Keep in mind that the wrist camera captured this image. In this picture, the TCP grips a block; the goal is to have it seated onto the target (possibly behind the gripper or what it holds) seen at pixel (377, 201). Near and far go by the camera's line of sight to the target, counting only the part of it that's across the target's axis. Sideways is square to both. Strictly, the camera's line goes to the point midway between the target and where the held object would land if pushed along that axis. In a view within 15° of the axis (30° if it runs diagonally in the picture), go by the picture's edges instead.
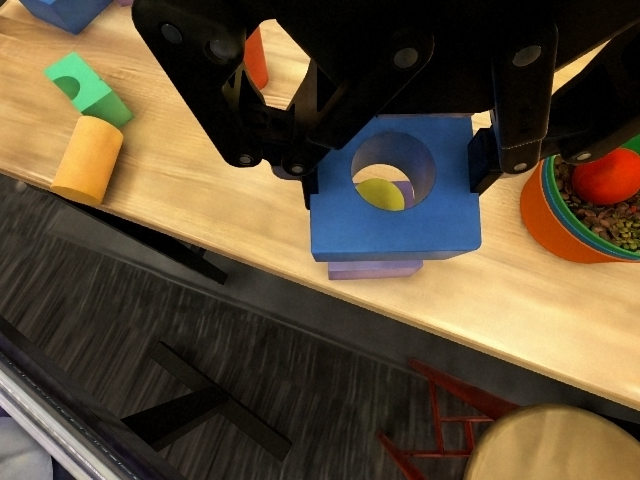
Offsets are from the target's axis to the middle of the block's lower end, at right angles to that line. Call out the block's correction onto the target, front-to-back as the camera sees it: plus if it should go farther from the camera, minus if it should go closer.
+15.5 mm

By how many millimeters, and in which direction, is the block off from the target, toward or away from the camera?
15.5 mm toward the camera

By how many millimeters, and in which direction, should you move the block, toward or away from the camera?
15.5 mm away from the camera

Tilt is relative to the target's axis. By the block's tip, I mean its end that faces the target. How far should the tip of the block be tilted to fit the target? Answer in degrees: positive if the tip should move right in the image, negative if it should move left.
+3°

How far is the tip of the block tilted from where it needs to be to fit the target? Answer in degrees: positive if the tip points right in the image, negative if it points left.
-3°

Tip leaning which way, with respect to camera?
Away from the camera.

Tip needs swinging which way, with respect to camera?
Toward the camera.

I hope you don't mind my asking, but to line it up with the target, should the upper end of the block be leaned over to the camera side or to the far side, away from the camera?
Far side
